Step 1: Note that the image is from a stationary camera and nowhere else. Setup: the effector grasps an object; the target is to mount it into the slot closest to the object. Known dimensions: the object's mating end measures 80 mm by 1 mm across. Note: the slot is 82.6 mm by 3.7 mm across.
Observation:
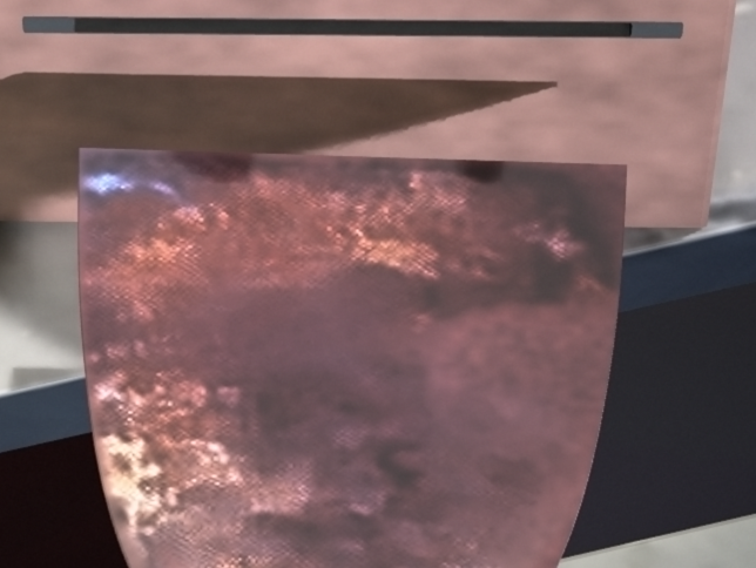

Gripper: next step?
Tilt the object's back end 12° to the far side, pivoting on its leading end. Move the object 3.2 mm to the near side. Then slide it straight in.
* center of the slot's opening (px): (351, 27)
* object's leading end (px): (352, 156)
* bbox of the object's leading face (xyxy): [79, 147, 627, 166]
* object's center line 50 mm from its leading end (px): (345, 409)
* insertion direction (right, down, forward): [0.03, -0.83, 0.56]
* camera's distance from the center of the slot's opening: 70.0 cm
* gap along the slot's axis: 20.9 mm
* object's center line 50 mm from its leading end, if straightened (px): (350, 453)
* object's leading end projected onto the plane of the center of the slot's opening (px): (353, 40)
